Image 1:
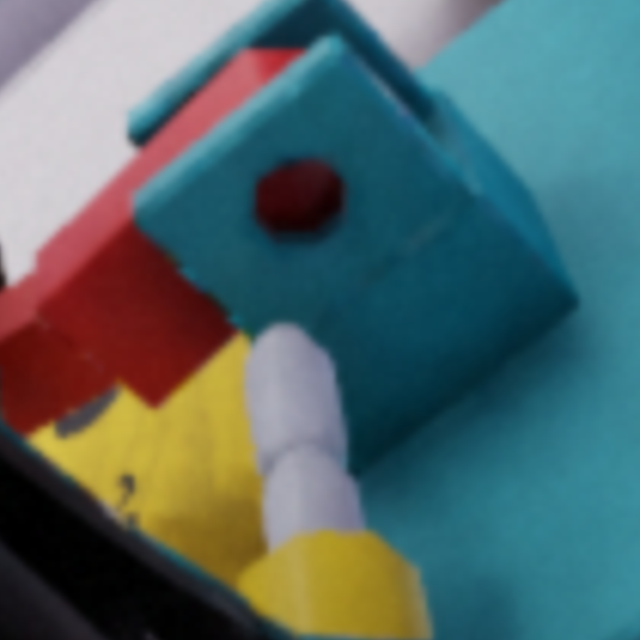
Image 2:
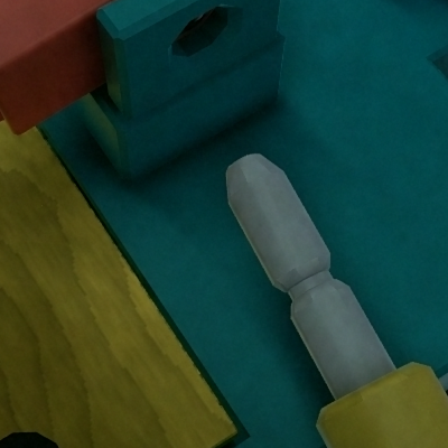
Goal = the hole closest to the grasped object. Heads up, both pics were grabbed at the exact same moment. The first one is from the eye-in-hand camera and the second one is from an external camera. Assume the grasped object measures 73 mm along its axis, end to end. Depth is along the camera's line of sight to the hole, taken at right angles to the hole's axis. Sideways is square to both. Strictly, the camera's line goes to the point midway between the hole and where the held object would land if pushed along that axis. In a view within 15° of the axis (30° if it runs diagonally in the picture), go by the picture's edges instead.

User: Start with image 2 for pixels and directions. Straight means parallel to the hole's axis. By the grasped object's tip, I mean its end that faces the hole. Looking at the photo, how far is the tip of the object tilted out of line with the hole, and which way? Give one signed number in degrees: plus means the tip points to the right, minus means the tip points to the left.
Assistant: 7°

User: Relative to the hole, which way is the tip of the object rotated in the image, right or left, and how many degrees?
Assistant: Right, 7 degrees

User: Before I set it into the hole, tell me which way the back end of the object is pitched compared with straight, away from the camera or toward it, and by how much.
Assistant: Away from the camera by 6°

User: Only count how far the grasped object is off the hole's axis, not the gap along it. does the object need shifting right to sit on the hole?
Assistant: yes
